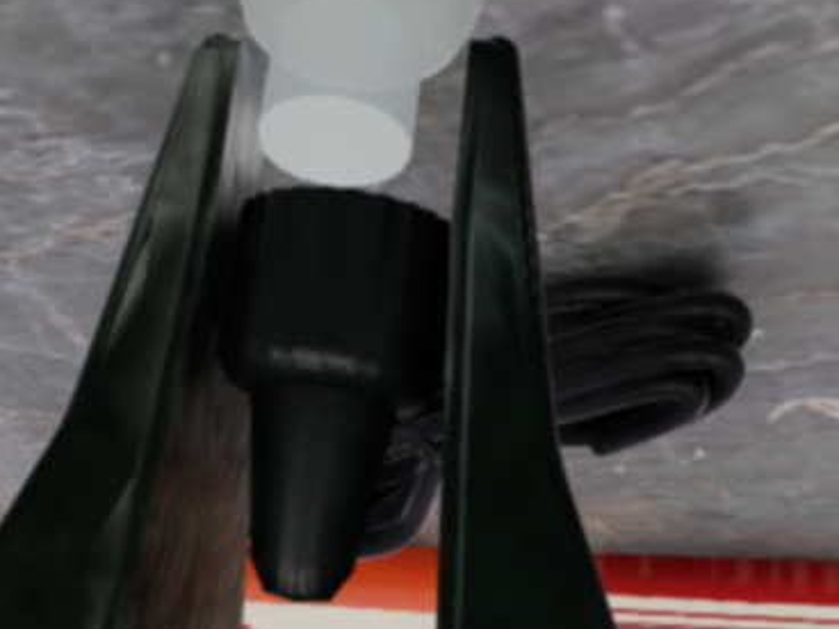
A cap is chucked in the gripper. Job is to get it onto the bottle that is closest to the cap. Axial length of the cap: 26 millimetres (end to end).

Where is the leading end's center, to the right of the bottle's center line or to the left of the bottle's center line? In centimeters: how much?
0.20 cm right
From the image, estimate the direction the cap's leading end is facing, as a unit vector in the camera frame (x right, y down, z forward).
[0.14, -0.95, 0.29]
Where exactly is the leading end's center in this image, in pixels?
[349, 224]
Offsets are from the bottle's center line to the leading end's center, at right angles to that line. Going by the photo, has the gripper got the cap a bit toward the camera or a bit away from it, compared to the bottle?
A bit toward the camera, 3.6 mm.
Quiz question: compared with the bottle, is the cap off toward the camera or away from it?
Toward it
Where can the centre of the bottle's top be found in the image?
[333, 143]
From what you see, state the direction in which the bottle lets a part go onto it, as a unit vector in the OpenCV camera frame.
[0.14, -0.85, 0.51]
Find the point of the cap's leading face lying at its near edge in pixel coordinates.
[356, 188]
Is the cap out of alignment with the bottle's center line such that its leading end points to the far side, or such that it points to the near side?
near side
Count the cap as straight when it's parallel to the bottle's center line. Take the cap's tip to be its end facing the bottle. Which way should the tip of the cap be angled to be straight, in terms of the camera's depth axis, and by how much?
Away from the camera, 14°
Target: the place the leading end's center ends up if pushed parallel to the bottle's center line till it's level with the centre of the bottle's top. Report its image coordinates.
[365, 119]
